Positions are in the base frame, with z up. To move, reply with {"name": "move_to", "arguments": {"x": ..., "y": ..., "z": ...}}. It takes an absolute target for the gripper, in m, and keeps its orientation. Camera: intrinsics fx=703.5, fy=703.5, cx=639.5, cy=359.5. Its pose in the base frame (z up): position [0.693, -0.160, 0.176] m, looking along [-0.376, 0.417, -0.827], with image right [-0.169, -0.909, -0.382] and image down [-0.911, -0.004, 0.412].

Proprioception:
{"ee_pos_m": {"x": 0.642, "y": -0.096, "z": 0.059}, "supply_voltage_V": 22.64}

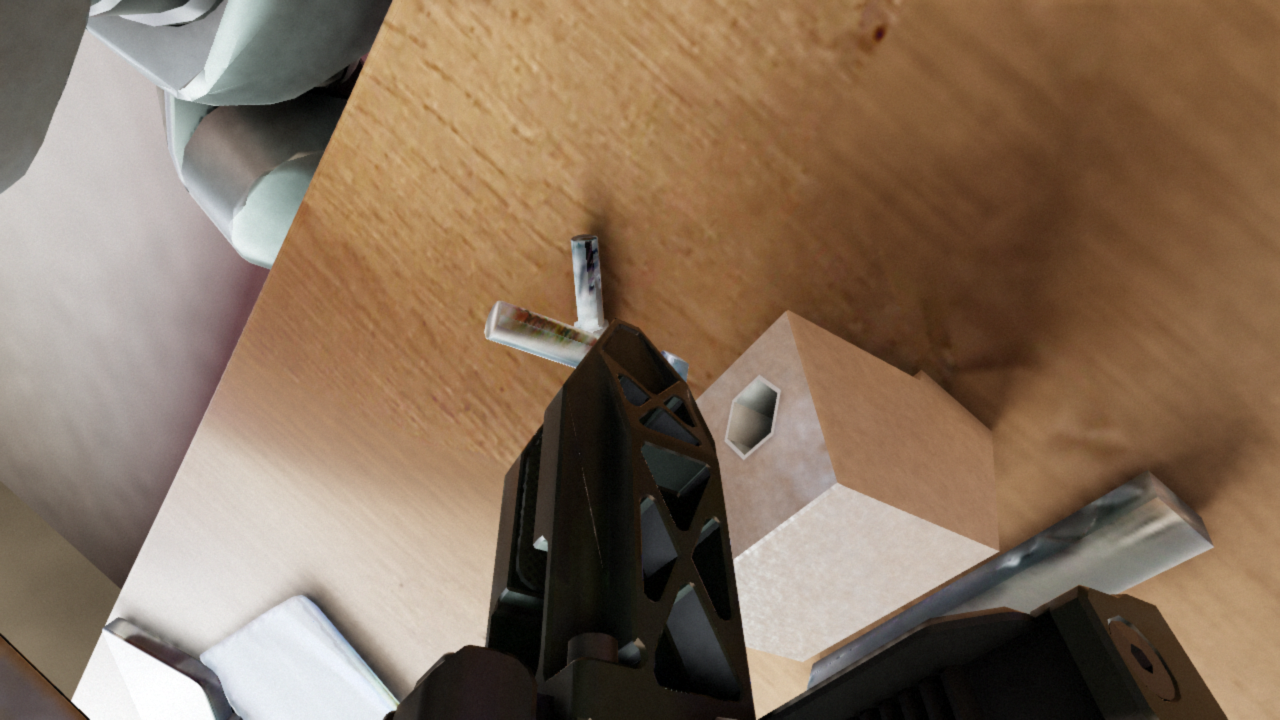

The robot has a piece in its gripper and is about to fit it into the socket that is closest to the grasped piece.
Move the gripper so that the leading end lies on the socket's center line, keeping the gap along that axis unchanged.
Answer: {"name": "move_to", "arguments": {"x": 0.642, "y": -0.097, "z": 0.060}}

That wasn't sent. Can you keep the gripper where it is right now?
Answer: {"name": "move_to", "arguments": {"x": 0.642, "y": -0.096, "z": 0.059}}
